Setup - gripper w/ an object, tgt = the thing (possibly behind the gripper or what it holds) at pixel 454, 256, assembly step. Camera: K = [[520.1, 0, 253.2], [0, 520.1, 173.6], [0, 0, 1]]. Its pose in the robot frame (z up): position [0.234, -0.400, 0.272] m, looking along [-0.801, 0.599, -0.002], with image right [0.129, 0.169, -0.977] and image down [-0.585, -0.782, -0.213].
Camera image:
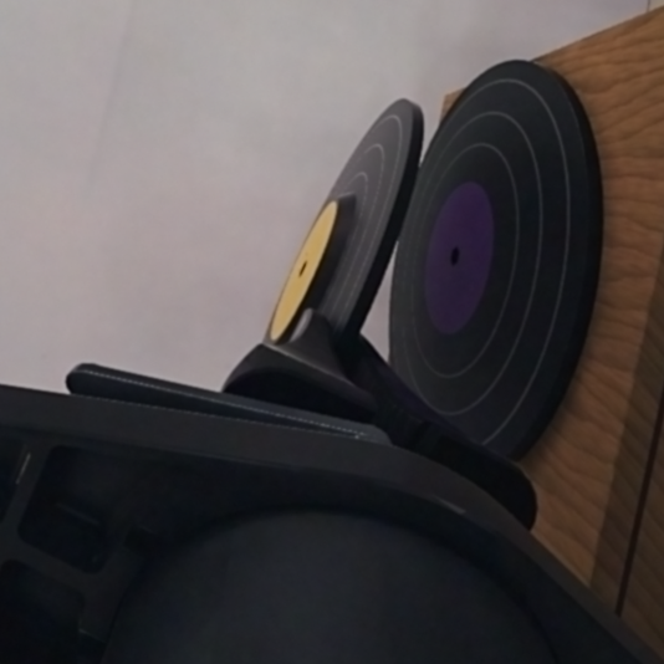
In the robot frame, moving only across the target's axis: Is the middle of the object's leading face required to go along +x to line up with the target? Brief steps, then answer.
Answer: Move down in the image ≈ -19.0 mm, along [-0.50, -0.87, 0.00]
Move farther from the camera ≈ -6.9 mm, along [-0.87, 0.50, 0.00]
x: -19.0 × -0.5 + -6.9 × -0.87 = 15.5 mm
Final answer: yes
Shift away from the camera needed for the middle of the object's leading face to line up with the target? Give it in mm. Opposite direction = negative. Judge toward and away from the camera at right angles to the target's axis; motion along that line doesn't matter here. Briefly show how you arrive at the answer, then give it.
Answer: Leading end at (323, 278), target at (454, 256)
Gap along the axis ≈ 46.2 mm
Pushed straight on, it lands at (439, 303)
Its miss has a component of 7.3 px farther from the camera
Scale that way ≈ 1.05 px/mm
Offset = 7.3 / 1.05 = 7.0 mm
Final answer: -7.0
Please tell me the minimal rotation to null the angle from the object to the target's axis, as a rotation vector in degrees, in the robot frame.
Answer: [11, -7, 0]
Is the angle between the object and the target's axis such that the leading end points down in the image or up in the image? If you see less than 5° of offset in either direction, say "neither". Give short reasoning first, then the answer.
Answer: Leading end at (323, 278)
10 mm back along its center line: (300, 267)
If it were straight, that would be at (298, 273)
The difference has a component of 5.8 px up in the image
At about 2.59 px/mm, that's 5.8 / 2.59 = 2.2 mm
Its back end leans asin(2.2 / 10) = 13° that way, so its leading end points down in the image
Final answer: down
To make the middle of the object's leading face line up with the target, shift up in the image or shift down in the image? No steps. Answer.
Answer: up
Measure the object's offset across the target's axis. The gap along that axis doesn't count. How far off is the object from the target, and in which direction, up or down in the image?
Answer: 19.0 mm down
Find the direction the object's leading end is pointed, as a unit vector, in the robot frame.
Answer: [-0.11, -0.19, -0.97]
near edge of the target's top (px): (584, 269)
